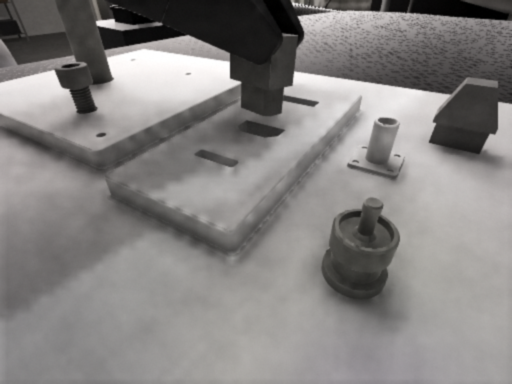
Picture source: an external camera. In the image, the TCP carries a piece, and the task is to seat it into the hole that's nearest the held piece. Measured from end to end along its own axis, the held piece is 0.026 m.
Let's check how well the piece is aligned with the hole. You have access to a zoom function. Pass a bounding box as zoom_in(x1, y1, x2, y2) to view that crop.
zoom_in(200, 60, 300, 160)
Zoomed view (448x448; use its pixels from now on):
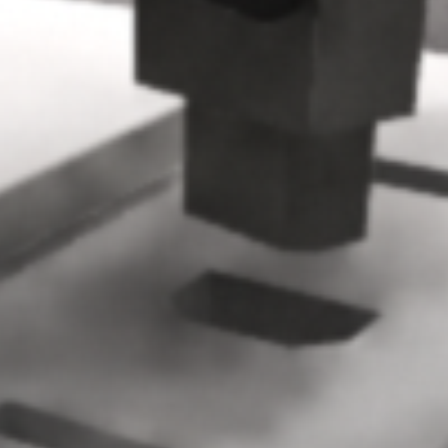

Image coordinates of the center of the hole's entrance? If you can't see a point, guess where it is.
(265, 309)

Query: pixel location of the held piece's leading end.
(265, 222)

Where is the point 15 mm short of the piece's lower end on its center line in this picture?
(274, 37)

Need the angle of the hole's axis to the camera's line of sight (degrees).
65°

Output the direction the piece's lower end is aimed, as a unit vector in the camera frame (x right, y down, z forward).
[-0.04, 0.84, 0.55]

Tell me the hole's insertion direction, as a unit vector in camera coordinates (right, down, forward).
[0.01, 0.80, 0.60]

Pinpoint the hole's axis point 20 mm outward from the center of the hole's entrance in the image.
(264, 79)

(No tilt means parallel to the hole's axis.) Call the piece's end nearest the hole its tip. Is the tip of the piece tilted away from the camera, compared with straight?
No

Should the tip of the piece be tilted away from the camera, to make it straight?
Yes

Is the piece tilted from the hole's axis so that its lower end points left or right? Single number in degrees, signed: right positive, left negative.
-3

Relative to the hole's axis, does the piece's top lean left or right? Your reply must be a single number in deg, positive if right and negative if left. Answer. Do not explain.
3
